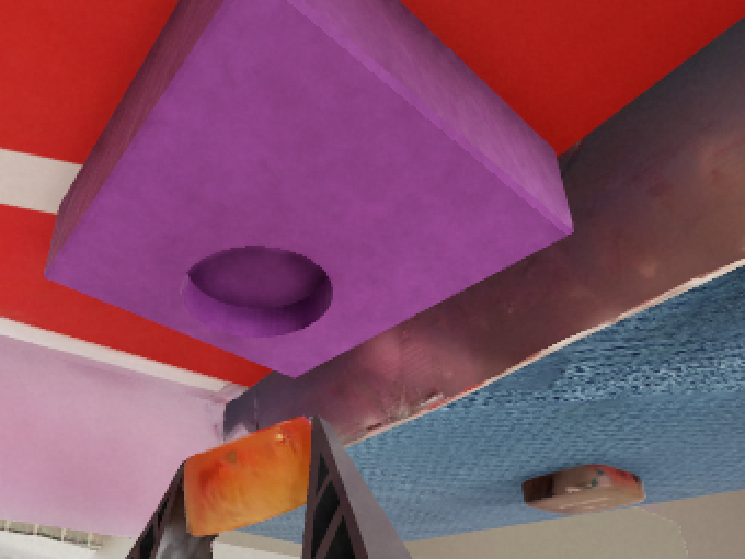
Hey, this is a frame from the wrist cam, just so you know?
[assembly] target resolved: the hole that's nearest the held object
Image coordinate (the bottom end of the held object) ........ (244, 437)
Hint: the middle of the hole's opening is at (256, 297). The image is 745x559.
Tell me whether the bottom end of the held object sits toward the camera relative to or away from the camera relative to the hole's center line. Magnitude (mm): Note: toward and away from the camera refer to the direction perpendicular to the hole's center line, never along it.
3.1 mm away
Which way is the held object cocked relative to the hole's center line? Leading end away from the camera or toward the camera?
toward
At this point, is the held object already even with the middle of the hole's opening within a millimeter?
no
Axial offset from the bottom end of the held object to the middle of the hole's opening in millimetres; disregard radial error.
37.4 mm
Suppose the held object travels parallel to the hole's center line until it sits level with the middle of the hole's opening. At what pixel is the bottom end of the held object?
(250, 304)
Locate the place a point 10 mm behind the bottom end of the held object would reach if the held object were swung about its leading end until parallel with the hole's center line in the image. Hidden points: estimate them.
(242, 477)
